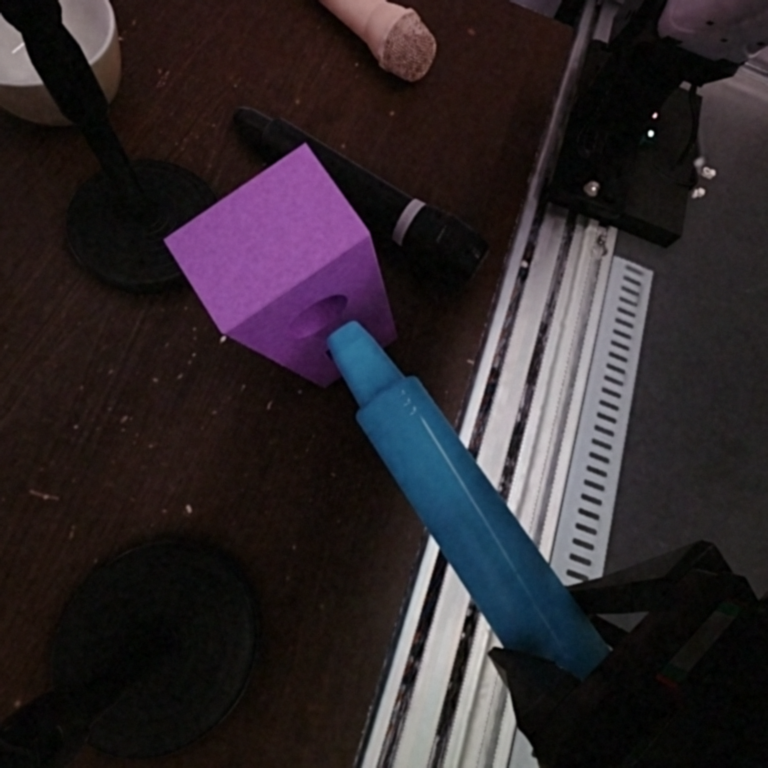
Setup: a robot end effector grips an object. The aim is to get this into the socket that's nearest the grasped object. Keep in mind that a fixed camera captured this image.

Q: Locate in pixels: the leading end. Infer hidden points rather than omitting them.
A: (341, 331)

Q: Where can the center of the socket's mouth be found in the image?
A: (317, 317)

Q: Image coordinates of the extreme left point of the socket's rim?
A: (288, 337)

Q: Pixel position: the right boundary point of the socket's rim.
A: (347, 297)

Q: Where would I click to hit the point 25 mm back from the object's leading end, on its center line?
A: (372, 376)

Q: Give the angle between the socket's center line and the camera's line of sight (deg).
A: 70

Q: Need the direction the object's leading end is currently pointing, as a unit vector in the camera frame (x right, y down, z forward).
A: [-0.55, -0.81, 0.18]

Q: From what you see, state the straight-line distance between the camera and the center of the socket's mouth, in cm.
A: 21.4 cm

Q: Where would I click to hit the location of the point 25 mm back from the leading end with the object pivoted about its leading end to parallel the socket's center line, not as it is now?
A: (372, 377)

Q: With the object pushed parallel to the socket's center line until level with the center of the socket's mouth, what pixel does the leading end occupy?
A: (326, 308)

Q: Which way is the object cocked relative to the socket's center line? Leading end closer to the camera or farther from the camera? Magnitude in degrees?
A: 1° farther

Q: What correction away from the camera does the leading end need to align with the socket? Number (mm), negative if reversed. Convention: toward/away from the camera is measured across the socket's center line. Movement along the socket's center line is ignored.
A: +3.3

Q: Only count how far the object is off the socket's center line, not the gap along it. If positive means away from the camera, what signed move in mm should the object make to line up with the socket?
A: +3.3 mm
